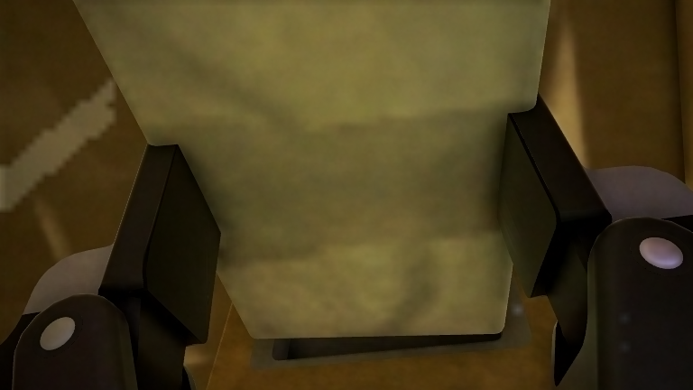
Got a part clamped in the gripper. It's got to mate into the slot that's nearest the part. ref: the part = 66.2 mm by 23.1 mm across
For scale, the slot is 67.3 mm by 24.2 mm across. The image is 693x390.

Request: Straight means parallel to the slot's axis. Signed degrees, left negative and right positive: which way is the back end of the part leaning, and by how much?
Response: +7°

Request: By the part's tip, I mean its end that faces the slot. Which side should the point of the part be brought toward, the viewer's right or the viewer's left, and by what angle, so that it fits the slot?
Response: The viewer's right, 7°

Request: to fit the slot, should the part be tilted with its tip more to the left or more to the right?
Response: right

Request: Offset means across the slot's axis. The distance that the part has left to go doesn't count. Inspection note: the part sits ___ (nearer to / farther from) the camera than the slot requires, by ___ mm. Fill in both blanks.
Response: Nearer to, 4.2 mm

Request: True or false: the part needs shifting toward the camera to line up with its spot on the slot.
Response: False

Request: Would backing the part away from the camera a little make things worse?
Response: No
